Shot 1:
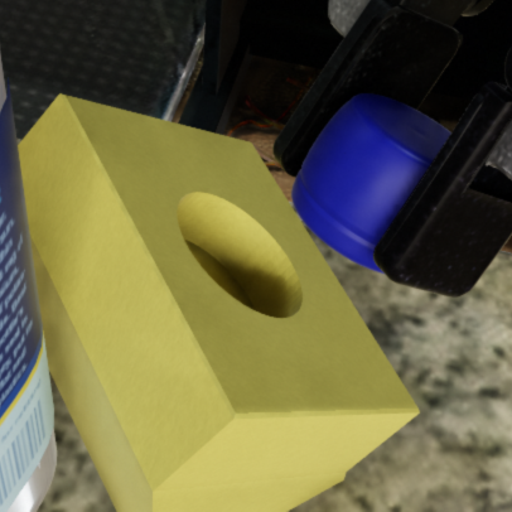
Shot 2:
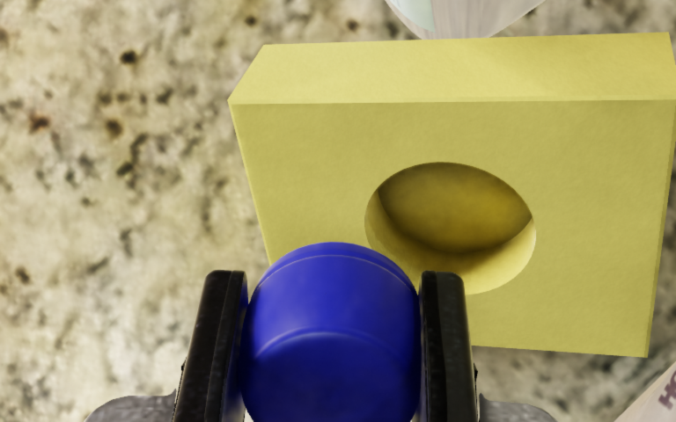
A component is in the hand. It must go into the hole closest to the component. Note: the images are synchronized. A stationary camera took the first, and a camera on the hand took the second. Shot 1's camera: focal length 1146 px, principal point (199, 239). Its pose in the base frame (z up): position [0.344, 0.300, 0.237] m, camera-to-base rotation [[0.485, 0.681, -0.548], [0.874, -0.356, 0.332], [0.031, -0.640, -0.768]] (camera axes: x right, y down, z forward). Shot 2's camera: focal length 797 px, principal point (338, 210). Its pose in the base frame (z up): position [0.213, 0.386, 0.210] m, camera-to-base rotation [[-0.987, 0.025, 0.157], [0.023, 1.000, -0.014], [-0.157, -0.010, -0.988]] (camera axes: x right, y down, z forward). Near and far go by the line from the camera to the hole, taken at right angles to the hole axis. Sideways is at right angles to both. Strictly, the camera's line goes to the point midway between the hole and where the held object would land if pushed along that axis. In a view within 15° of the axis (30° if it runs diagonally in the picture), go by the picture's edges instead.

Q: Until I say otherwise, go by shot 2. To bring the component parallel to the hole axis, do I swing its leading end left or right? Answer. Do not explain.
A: right
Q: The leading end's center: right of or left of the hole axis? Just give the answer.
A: left
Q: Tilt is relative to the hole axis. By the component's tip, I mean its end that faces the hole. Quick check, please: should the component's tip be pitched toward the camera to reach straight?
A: Yes
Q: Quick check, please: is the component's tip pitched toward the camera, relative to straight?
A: No
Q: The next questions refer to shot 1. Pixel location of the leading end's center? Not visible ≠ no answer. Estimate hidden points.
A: (355, 231)
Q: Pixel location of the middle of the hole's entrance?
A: (241, 253)
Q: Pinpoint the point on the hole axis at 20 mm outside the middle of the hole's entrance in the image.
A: (303, 191)
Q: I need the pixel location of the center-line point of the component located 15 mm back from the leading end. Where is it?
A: (395, 168)
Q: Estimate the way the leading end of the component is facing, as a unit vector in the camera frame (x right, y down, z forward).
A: [-0.45, 0.78, 0.44]
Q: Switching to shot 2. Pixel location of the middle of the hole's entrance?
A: (447, 232)
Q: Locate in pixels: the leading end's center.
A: (336, 306)
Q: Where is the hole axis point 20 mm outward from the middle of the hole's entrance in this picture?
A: (434, 301)
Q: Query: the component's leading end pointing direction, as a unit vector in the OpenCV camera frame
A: [0.05, -0.51, 0.86]
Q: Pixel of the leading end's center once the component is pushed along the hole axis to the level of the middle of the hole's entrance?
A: (365, 216)
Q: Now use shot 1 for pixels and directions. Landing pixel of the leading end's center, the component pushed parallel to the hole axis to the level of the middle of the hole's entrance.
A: (267, 314)
